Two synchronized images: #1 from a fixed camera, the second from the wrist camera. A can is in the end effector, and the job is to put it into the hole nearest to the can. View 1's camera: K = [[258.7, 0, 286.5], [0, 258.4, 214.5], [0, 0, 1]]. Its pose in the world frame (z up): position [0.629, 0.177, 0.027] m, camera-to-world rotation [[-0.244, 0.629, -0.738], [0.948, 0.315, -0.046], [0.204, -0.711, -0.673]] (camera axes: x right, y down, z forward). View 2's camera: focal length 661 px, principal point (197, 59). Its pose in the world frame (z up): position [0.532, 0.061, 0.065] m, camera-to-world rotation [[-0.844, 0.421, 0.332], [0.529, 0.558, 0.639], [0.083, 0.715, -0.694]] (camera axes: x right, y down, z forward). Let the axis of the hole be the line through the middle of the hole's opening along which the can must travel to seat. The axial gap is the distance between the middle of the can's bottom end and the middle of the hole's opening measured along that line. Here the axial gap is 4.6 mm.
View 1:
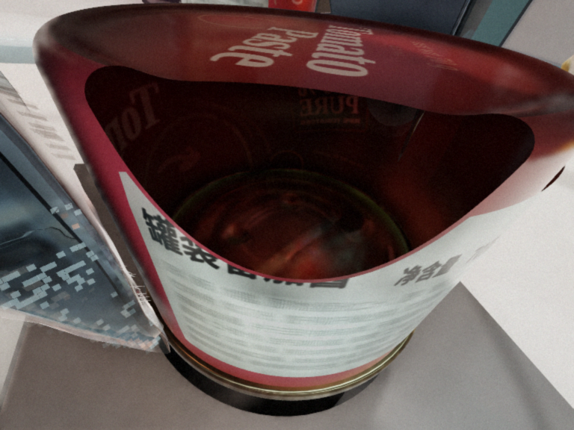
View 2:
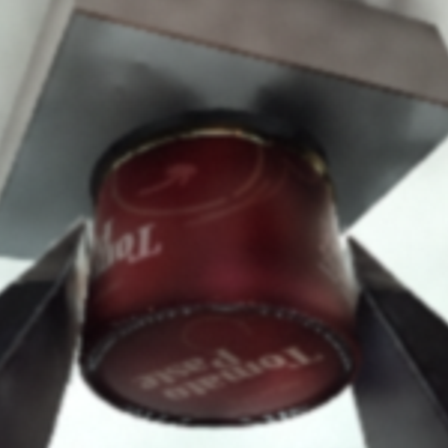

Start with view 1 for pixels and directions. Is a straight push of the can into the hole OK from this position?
No. Swing the can's rear end 7 degrees right, pivoting on its leading end. Then guide it straight in.
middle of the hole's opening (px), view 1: (281, 263)
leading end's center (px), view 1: (287, 249)
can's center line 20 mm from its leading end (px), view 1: (298, 170)
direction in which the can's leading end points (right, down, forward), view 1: [-0.09, 0.74, 0.67]
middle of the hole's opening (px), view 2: (209, 185)
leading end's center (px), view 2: (214, 202)
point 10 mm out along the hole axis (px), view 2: (214, 223)
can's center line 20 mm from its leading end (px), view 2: (216, 281)
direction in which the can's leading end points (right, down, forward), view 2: [-0.01, -0.65, 0.76]
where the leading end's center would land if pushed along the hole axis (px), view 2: (212, 184)
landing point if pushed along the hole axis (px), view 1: (283, 262)
